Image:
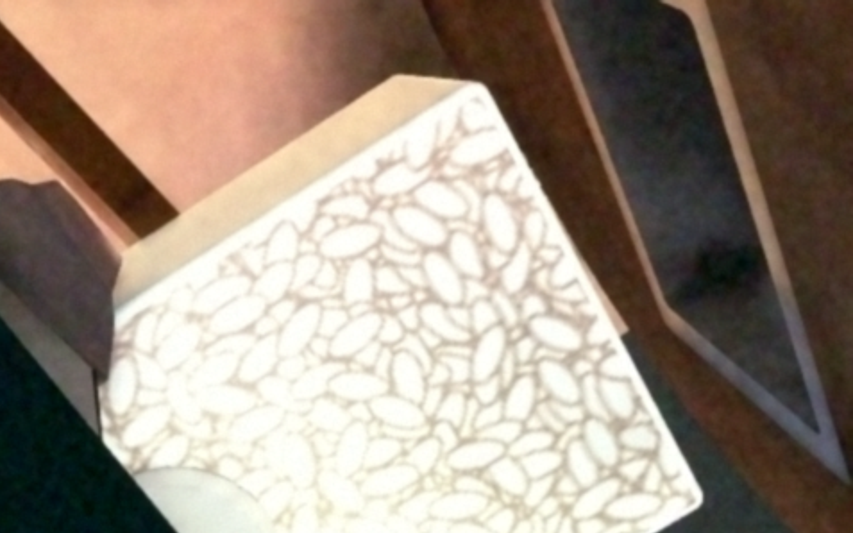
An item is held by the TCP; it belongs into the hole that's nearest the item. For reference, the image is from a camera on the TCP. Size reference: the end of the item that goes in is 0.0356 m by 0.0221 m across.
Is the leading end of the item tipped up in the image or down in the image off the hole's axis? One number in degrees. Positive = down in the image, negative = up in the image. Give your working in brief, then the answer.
Leading end at (547, 273)
30 mm back along its center line: (218, 477)
If it were straight, that would be at (213, 467)
The difference has a component of 11.5 px down in the image
At about 12.42 px/mm, that's 11.5 / 12.42 = 0.9 mm
Its rear end leans asin(0.9 / 30) = 2° that way, so its leading end points up in the image
=> -2

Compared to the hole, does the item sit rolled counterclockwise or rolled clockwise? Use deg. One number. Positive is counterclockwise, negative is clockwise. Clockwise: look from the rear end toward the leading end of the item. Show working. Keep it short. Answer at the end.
Across its leading end, its midline runs from (437, 71) to (645, 454)
Matched to the hole, that would run from (459, 80) to (619, 431)
So it's rolled about 15° counterclockwise
=> 15

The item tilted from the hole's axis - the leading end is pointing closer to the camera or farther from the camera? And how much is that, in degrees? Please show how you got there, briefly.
Leading end at (547, 273)
30 mm back along its center line: (218, 477)
If it were straight, that would be at (213, 467)
The difference has a component of 1.5 px closer to the camera
At about 1.74 px/mm, that's 1.5 / 1.74 = 0.9 mm
Its rear end leans asin(0.9 / 30) = 2° that way, so its leading end points farther from the camera
=> 2° farther

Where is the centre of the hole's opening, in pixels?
(675, 191)

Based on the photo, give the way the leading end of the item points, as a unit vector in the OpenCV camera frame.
[0.84, -0.53, -0.13]

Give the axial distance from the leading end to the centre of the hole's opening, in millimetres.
10.9

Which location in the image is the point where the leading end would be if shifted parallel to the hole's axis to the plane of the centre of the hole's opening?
(677, 198)
